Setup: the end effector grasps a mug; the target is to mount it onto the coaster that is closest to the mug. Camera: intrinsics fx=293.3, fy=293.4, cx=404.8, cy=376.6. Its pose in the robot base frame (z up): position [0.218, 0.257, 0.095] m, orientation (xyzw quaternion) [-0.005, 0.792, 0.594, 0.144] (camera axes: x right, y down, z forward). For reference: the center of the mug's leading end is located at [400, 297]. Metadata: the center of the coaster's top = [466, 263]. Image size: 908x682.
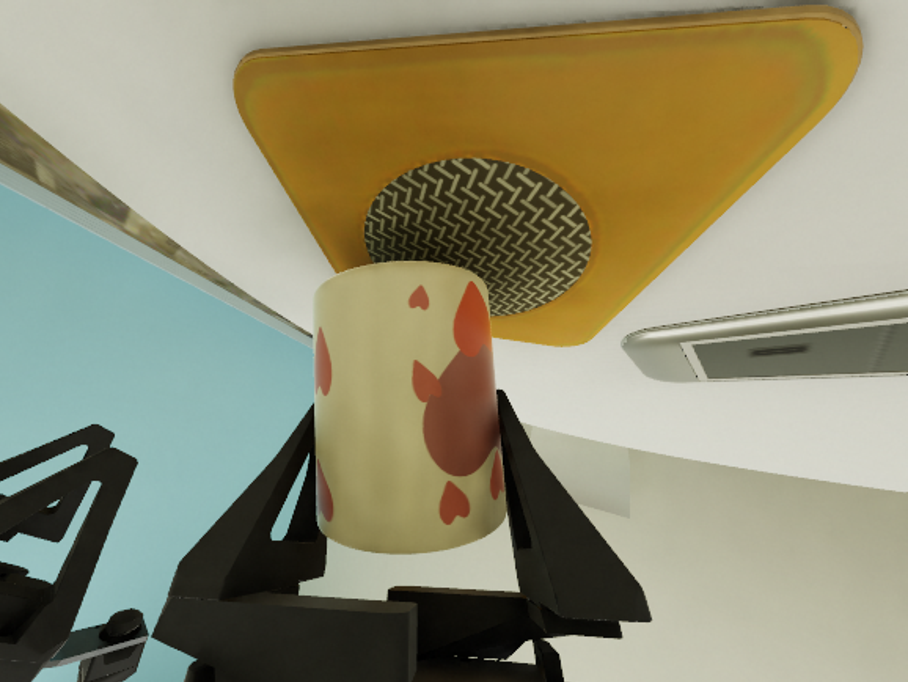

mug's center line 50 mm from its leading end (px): [405, 402]
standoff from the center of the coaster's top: 20.9 mm
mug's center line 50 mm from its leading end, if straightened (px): [372, 397]
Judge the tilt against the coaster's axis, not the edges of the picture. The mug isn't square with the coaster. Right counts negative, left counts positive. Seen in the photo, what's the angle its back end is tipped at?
-17°
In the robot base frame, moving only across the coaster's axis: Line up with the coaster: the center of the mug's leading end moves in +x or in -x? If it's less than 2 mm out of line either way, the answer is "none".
-x
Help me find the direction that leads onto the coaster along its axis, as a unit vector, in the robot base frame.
[0.00, 0.00, -1.00]
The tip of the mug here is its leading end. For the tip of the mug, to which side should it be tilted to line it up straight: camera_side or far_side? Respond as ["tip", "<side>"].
["tip", "far_side"]
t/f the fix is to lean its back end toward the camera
true
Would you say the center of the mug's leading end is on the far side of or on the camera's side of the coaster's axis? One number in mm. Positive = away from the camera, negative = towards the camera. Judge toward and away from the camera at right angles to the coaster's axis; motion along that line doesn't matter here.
+7.7
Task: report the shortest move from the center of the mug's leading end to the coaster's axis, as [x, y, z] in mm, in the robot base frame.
[-27.8, -1.8, 0.0]
